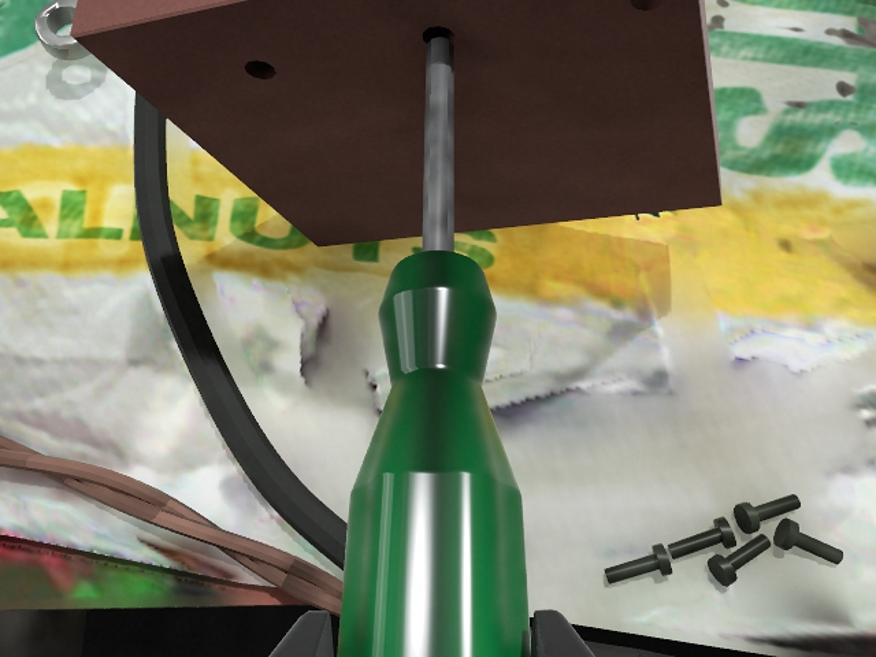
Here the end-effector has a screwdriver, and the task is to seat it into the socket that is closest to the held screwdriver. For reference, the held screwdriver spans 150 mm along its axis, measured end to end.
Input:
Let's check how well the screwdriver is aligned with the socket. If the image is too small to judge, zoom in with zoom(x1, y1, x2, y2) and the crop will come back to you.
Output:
zoom(310, 0, 560, 250)
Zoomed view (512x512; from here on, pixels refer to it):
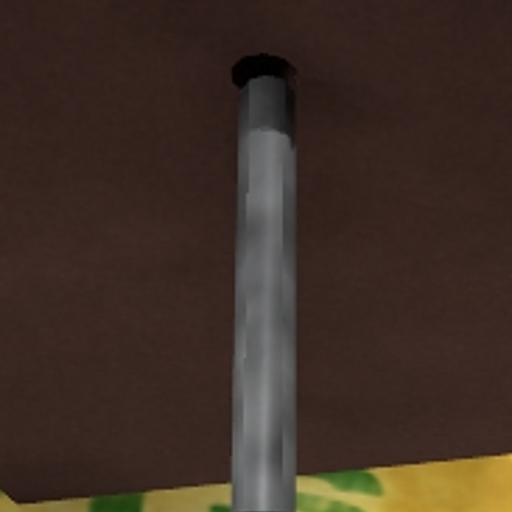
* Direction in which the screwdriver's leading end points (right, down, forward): [0.01, -0.88, 0.48]
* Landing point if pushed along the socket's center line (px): (268, 82)

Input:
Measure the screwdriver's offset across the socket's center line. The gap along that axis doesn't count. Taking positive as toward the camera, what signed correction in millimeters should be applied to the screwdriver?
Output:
+0.8 mm

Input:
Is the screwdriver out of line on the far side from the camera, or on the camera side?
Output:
On the far side from the camera, 0.8 mm.

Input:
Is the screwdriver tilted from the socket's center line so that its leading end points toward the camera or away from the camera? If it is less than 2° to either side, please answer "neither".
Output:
Away

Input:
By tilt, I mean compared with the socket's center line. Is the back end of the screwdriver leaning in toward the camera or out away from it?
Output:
toward

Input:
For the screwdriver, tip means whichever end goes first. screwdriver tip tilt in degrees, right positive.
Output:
-2.2

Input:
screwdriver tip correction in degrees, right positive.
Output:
2.2
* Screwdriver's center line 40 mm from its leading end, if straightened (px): (241, 505)
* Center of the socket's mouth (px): (264, 76)
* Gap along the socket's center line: 1.3 mm
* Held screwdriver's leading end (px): (267, 93)
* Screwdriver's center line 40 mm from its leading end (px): (264, 461)
